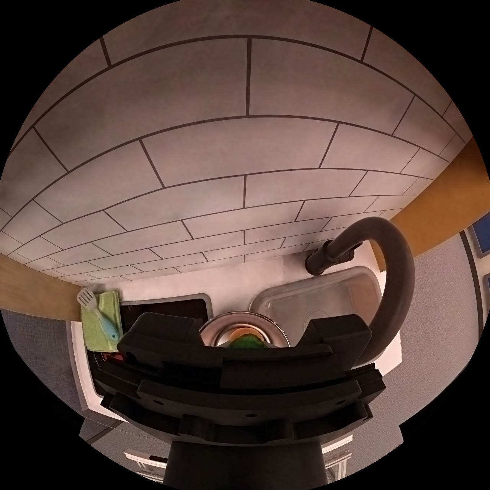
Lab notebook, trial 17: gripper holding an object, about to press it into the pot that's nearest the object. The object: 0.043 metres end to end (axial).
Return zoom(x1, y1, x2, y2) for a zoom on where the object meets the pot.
zoom(130, 200, 370, 440)
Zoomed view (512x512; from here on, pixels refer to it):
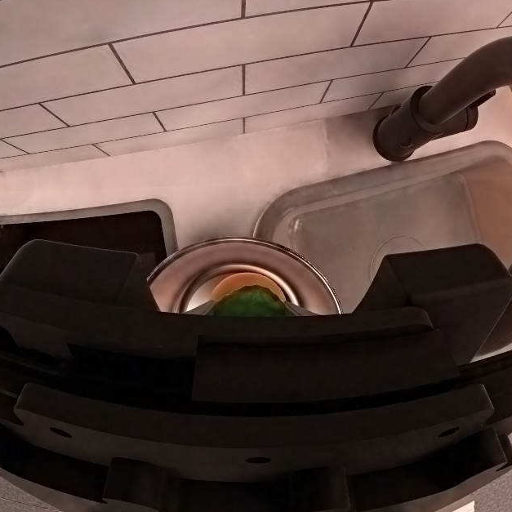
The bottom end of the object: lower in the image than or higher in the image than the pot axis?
higher
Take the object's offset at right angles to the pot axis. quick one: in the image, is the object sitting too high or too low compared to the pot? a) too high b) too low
a
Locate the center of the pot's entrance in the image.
[236, 339]
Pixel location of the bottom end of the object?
[247, 307]
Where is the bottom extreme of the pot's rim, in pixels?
[236, 426]
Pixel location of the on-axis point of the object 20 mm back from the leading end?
[247, 314]
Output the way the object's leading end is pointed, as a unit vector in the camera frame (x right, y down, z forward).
[0.01, 0.39, 0.92]
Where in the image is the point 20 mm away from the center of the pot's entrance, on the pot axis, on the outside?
[236, 349]
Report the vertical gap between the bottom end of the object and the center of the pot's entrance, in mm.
18.7 mm
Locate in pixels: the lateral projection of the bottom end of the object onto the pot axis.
[236, 348]
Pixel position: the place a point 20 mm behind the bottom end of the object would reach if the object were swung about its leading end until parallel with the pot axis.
[248, 315]
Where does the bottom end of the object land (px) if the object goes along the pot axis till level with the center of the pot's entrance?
[246, 301]
